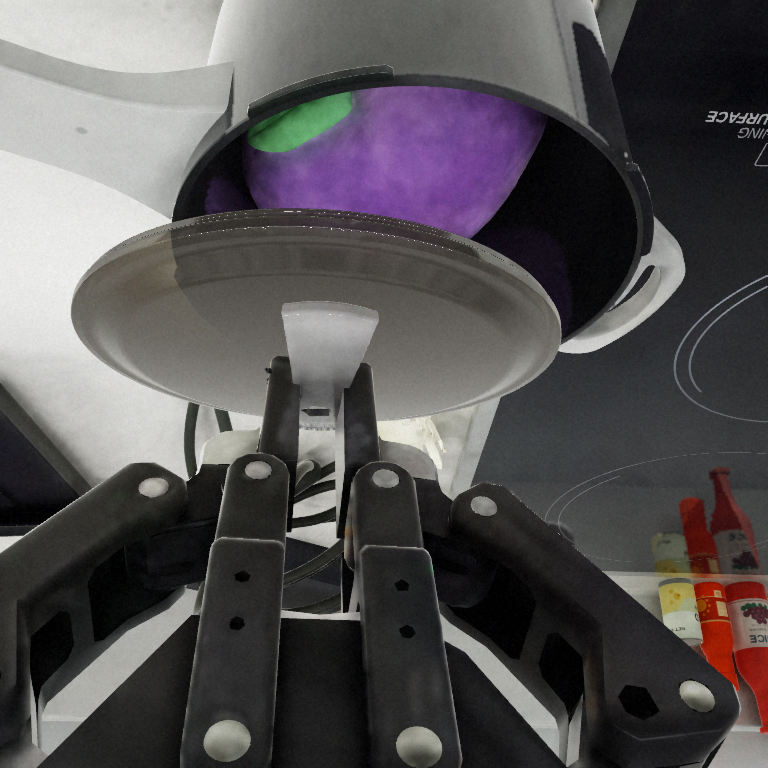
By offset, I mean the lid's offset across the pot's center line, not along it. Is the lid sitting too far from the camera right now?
Yes

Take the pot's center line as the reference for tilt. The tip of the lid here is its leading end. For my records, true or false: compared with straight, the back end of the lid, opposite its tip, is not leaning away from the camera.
False

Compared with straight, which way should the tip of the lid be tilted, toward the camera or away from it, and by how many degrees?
Away from the camera, 10°

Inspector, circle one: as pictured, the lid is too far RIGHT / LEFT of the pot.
Left

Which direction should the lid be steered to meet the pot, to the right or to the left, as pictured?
It should be steered to the right.
